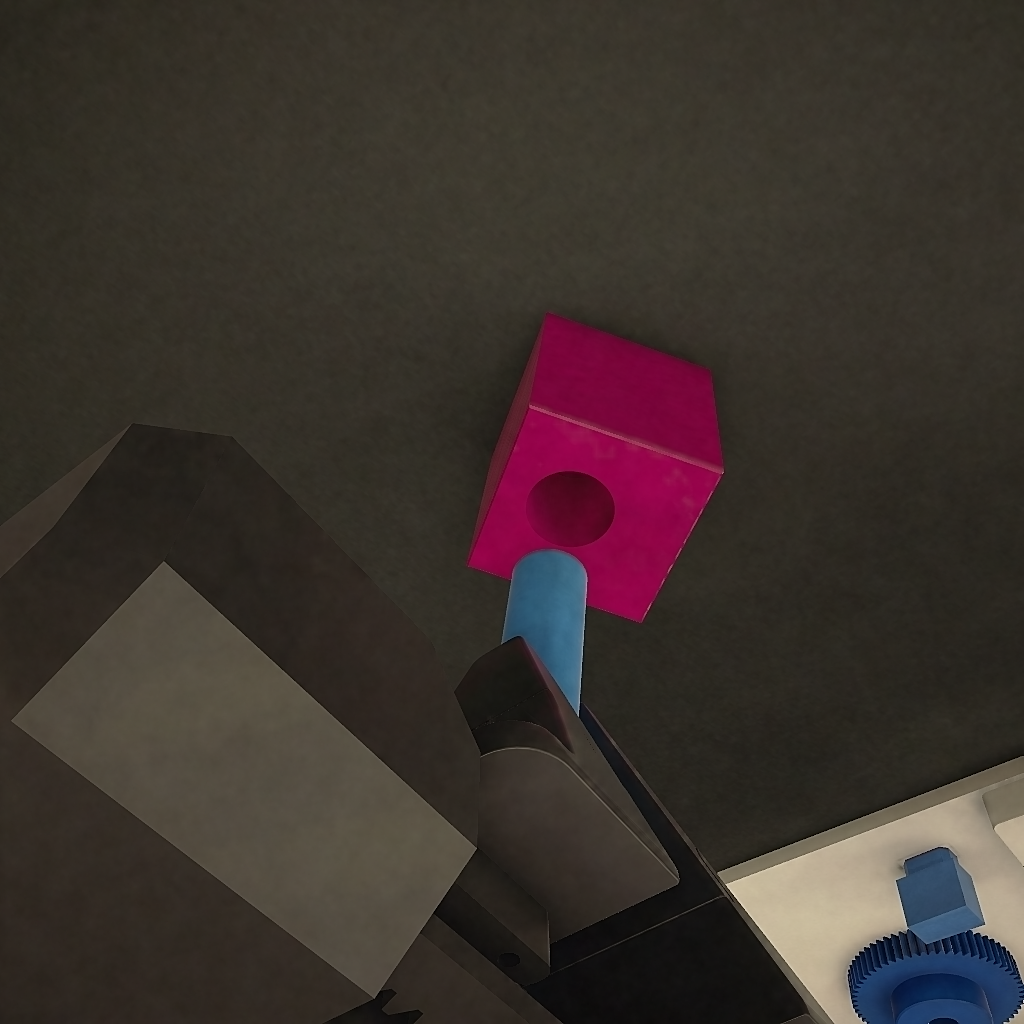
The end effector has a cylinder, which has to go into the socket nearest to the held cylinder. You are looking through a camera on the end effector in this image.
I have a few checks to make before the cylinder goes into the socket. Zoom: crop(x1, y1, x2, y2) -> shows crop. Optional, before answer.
crop(400, 410, 670, 680)
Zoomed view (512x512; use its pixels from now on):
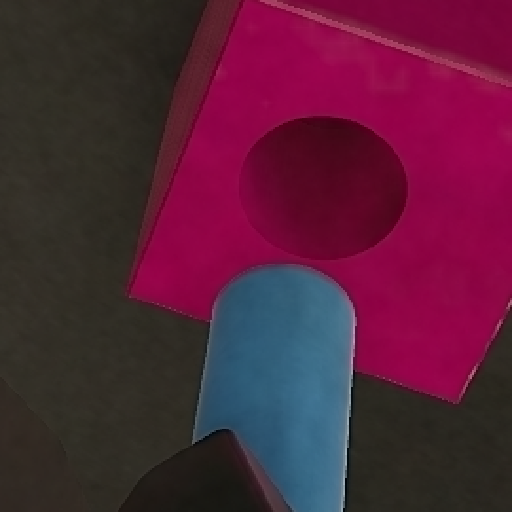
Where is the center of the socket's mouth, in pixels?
(322, 189)
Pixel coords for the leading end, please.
(284, 317)
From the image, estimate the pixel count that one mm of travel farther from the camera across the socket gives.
6.8
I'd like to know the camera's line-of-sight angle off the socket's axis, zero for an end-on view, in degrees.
34°
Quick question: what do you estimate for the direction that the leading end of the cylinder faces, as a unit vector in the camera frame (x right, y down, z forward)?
[0.10, -0.58, 0.81]
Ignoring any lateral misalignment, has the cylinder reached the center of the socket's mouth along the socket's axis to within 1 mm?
No
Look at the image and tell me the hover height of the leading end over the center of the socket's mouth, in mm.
22.5 mm
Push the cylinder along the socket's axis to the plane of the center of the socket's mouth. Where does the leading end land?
(298, 204)
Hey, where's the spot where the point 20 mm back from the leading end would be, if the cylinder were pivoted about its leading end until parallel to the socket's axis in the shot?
(270, 435)
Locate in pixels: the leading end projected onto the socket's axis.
(310, 302)
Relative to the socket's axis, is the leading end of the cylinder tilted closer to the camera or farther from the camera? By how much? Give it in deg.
Closer, 1°
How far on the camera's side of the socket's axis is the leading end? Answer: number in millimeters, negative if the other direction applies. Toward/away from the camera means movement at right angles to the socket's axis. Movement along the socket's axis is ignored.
-2.6
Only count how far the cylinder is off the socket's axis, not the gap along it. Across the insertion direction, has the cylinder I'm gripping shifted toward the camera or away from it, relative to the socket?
It has shifted away from the camera.
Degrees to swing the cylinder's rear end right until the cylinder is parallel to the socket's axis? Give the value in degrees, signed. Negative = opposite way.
0
